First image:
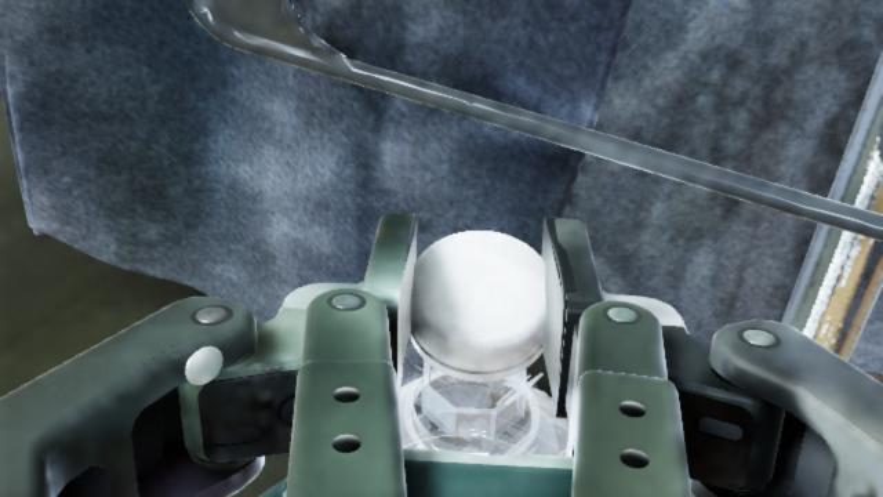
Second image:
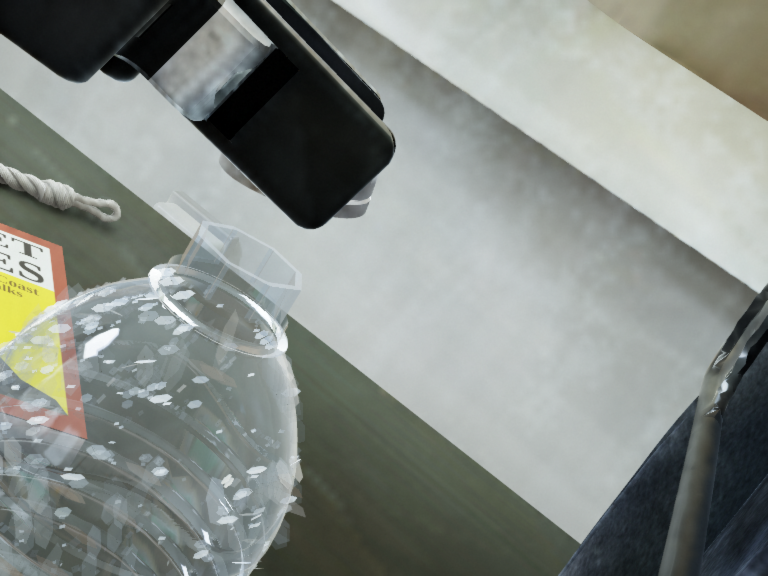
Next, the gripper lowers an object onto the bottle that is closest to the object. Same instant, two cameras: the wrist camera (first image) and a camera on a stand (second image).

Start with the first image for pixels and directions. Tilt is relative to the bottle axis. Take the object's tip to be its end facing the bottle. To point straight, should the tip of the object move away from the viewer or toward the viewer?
toward

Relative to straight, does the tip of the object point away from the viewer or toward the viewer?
away

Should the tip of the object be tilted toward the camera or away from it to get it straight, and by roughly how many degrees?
Toward the camera, 10.6°
